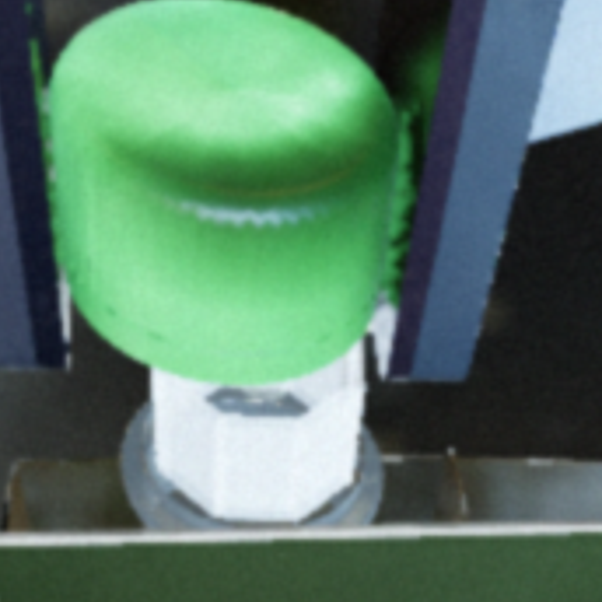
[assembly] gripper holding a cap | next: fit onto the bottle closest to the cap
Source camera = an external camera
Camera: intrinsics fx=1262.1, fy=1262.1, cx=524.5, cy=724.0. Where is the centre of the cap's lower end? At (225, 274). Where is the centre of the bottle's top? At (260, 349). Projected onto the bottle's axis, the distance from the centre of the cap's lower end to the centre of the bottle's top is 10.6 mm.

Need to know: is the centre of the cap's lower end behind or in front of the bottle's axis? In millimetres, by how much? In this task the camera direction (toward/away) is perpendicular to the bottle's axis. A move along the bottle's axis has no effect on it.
3 mm in front

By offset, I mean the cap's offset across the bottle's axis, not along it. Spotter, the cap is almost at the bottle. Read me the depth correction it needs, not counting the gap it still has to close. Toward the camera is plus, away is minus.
-3 mm

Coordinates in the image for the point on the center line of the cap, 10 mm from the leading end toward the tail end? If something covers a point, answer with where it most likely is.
(228, 172)

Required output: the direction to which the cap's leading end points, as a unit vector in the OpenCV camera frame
[-0.22, 0.49, 0.84]

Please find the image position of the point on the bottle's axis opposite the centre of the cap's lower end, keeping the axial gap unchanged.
(264, 257)

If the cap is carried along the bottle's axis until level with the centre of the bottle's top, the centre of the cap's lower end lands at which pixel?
(223, 366)
